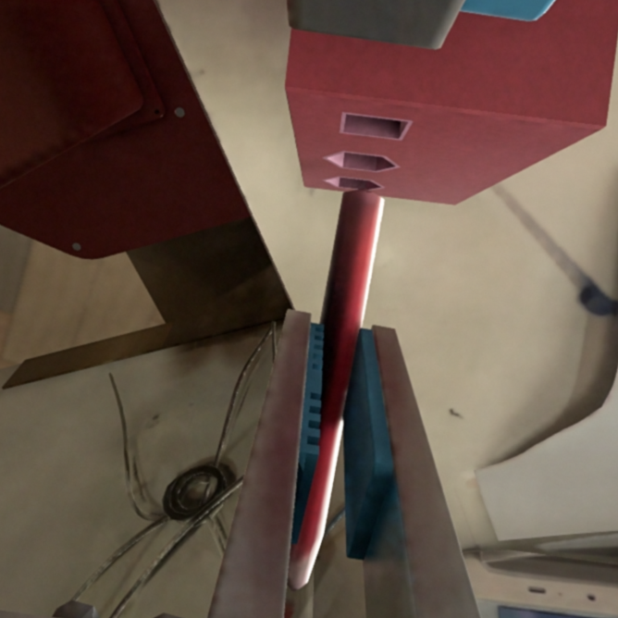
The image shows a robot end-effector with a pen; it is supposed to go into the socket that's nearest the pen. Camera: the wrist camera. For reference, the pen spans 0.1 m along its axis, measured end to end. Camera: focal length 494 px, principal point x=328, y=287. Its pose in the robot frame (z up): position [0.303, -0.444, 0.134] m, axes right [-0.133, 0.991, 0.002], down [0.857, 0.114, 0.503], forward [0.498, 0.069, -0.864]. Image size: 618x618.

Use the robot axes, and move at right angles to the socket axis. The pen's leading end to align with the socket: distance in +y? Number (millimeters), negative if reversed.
-2
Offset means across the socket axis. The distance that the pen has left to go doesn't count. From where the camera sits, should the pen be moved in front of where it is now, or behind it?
in front
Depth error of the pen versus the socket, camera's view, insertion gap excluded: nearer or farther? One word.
farther
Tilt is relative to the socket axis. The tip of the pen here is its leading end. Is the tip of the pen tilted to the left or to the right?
The tip is tilted to the right.
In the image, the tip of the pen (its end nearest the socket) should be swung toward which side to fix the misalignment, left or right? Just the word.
left
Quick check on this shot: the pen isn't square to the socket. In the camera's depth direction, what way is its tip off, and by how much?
Away from the camera, 3°
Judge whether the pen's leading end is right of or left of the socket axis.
right
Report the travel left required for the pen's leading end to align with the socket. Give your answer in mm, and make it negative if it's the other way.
2
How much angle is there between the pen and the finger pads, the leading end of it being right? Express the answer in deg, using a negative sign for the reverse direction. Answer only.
0
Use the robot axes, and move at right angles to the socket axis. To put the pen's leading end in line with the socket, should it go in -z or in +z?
+z
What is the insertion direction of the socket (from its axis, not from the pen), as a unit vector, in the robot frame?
[-0.88, 0.00, -0.48]
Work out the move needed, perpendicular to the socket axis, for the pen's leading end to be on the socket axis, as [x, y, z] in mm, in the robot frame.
[-2.7, -2.2, 5.0]
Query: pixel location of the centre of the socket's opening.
x=361, y=162
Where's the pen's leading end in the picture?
x=365, y=188
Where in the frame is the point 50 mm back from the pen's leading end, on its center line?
x=329, y=388
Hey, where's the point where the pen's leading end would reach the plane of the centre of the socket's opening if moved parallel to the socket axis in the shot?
x=367, y=168
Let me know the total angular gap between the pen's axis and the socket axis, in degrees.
4°
